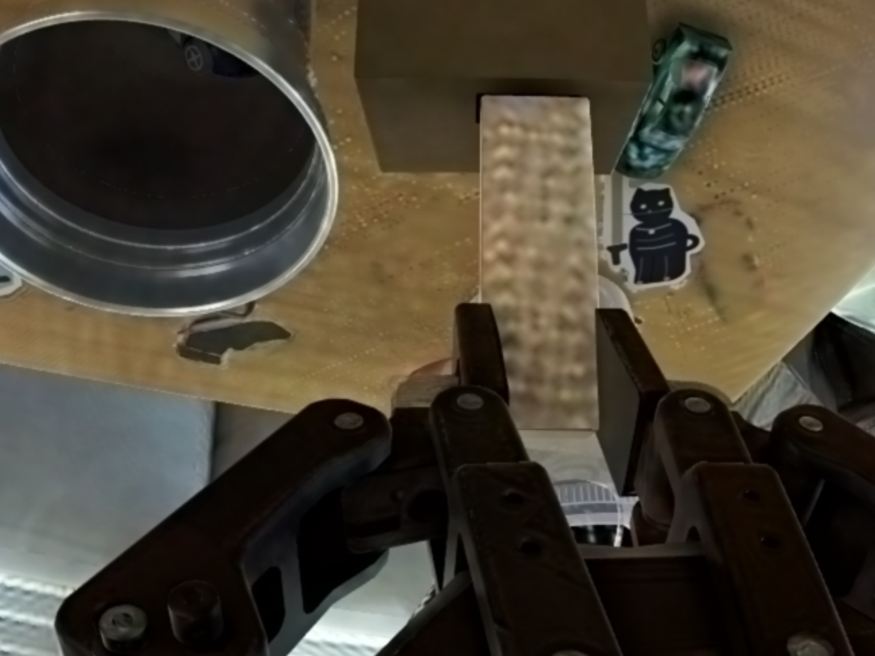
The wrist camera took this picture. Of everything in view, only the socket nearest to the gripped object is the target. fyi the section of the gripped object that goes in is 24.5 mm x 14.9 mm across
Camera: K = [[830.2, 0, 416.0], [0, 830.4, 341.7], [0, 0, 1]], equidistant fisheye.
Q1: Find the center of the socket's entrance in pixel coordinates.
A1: (531, 109)
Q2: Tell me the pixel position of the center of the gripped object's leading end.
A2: (532, 110)
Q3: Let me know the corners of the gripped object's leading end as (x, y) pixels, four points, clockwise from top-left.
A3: (480, 94), (589, 96), (581, 127), (479, 125)
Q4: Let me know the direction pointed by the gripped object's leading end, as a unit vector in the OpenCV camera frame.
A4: [0.03, -0.97, 0.23]
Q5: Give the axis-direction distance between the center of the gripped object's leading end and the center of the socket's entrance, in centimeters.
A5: 0.4 cm
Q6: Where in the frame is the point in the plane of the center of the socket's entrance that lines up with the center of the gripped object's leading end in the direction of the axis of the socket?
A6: (532, 97)
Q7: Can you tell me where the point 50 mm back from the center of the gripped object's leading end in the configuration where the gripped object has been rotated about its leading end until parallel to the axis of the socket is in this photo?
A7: (536, 322)
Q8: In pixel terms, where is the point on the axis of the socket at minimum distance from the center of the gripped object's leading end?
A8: (531, 122)
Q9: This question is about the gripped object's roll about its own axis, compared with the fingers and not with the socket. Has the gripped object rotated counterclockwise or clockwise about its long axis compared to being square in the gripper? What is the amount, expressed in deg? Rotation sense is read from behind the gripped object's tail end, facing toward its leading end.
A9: Counterclockwise, 5.3 deg
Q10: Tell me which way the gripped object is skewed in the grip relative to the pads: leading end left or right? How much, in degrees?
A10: Right, 0.6 deg
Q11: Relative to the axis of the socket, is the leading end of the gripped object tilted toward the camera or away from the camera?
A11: Away
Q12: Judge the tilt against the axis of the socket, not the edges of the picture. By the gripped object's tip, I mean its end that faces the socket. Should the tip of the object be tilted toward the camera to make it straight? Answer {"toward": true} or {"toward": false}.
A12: {"toward": true}
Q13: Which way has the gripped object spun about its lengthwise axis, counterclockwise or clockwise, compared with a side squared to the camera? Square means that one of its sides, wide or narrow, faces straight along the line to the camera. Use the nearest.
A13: Clockwise
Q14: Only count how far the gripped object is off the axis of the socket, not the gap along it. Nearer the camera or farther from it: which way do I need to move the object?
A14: Farther from it.
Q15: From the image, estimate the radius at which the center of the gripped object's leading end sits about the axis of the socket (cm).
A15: 0.7 cm
